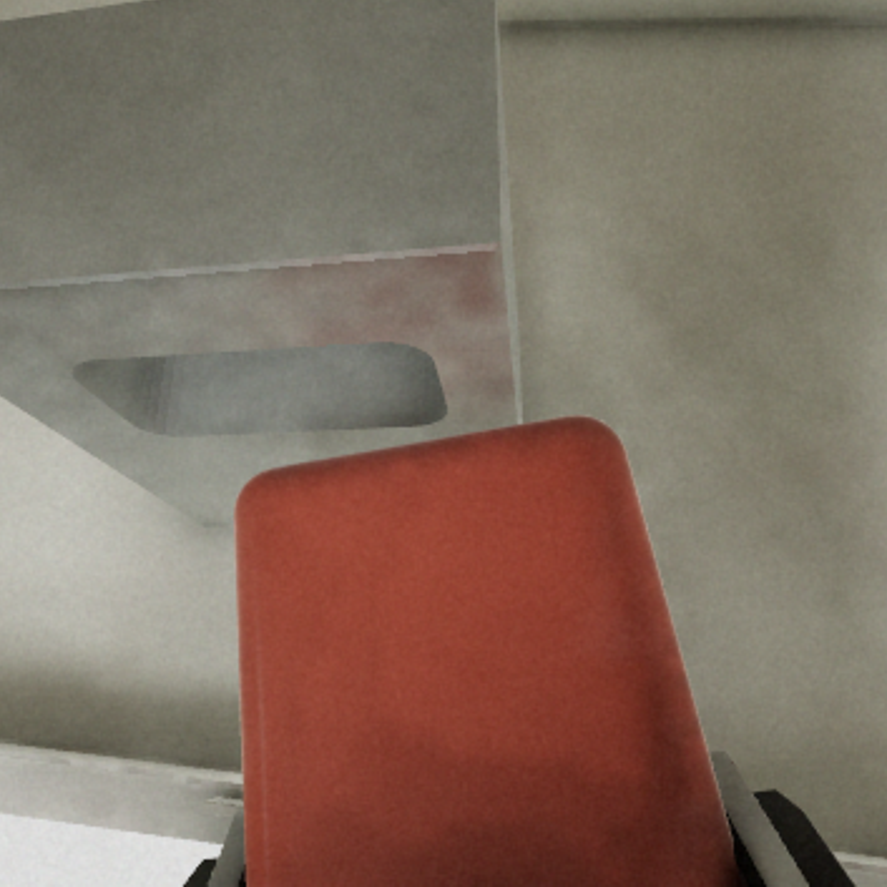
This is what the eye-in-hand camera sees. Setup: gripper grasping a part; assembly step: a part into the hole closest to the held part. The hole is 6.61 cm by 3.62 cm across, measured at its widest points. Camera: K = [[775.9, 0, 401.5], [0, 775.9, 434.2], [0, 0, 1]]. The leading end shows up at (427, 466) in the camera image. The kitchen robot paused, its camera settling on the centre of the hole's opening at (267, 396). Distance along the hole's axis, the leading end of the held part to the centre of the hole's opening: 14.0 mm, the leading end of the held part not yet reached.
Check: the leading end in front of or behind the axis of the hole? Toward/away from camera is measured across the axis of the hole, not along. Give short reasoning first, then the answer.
Leading end at (427, 466), hole at (267, 396)
Gap along the axis ≈ 14.0 mm
Pushed straight in, it lands at (428, 395)
Its miss has a component of 10.5 px toward the viewer
Scale that way ≈ 2.21 px/mm
Offset = 10.5 / 2.21 = 4.8 mm
=> In front

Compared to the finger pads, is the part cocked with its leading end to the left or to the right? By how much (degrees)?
Left, 1°

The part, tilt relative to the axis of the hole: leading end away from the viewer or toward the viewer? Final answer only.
Away

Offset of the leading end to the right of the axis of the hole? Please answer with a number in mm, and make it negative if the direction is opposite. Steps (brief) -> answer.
Leading end at (427, 466), hole at (267, 396)
Gap along the axis ≈ 14.0 mm
Pushed straight in, it lands at (428, 395)
Its miss has a component of 160.3 px to the right
Scale that way ≈ 5.36 px/mm
Offset = 160.3 / 5.36 = 29.9 mm
=> 29.9

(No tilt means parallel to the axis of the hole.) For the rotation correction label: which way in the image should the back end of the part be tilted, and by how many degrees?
Left, 8°

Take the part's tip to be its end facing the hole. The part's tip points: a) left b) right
a

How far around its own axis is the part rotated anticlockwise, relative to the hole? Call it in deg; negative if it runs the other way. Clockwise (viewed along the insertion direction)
-1

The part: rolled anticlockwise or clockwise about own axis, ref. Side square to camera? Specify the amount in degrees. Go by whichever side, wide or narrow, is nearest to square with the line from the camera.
Anticlockwise, 4°

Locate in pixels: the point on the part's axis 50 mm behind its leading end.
(472, 768)

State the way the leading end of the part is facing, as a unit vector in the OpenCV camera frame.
[-0.12, -0.90, 0.43]

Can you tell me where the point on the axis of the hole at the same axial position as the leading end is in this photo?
(260, 466)

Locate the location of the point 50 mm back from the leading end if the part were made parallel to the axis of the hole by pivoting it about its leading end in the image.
(423, 771)

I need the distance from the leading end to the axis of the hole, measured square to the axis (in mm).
30.3 mm
